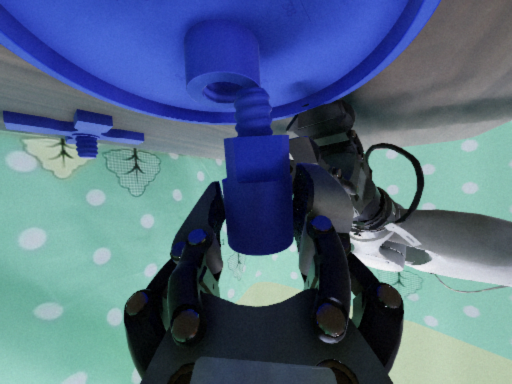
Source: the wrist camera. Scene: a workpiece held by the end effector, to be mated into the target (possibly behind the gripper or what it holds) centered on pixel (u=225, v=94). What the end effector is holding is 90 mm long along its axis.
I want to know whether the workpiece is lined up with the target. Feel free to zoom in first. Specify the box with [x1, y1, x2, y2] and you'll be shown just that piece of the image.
[140, 70, 340, 270]
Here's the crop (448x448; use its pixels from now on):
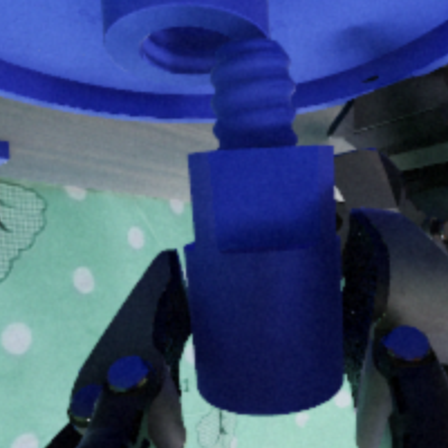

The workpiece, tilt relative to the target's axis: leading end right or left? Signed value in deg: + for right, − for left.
-2

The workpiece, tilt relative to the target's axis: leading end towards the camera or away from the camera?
Towards

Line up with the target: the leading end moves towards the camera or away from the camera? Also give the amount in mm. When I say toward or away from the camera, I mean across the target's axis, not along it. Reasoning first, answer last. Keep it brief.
Leading end at (249, 48), target at (190, 53)
Gap along the axis ≈ 2.1 mm
Pushed straight in, it lands at (249, 39)
Its miss has a component of 13.3 px towards the camera
Scale that way ≈ 1.92 px/mm
Offset = 13.3 / 1.92 = 6.9 mm
Answer: Away, 6.9 mm

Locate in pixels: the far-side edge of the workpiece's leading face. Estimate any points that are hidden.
(247, 58)

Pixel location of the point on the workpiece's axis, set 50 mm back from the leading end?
(261, 242)

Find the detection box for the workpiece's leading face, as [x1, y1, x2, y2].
[215, 36, 284, 58]

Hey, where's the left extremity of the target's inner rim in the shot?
(141, 54)

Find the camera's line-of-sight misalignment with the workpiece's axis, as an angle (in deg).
74°

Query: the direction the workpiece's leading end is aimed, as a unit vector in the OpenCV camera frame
[-0.06, -0.98, -0.20]
